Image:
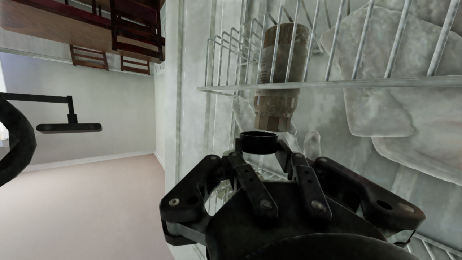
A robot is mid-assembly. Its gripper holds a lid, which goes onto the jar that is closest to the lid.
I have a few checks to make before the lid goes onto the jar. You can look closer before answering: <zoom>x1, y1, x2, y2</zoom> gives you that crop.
<zoom>220, 100, 320, 200</zoom>
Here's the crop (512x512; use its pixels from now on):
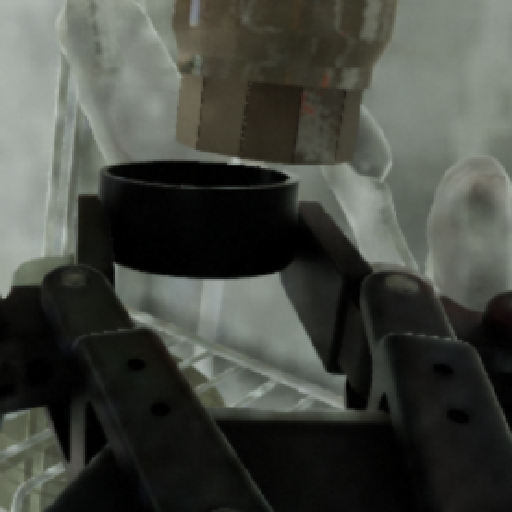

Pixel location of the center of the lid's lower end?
(196, 172)

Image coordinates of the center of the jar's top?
(260, 147)

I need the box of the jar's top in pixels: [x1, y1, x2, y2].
[175, 132, 351, 166]

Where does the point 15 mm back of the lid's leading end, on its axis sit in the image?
(194, 237)

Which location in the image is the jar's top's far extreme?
(258, 135)

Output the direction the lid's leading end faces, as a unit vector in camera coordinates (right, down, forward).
[0.01, -0.99, -0.12]

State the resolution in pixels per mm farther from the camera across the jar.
0.7

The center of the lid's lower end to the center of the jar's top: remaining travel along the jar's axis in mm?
6.7 mm

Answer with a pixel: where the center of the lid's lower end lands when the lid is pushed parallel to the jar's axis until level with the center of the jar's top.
(199, 143)

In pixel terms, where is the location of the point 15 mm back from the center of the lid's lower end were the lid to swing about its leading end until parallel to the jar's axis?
(189, 235)

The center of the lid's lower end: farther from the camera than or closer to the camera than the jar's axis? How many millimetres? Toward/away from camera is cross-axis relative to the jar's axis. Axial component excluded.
Can't tell exactly from this view: probably between 12.0 mm closer and 0.0 mm. A closer look or another angle would help.

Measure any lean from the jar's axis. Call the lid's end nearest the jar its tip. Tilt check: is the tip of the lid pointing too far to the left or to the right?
left

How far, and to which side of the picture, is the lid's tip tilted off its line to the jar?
5° to the left

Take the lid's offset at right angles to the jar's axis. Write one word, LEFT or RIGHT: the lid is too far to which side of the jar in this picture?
LEFT

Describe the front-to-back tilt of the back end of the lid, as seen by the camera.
Leaning toward the camera

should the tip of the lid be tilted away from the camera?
no

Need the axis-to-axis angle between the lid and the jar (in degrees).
6 degrees
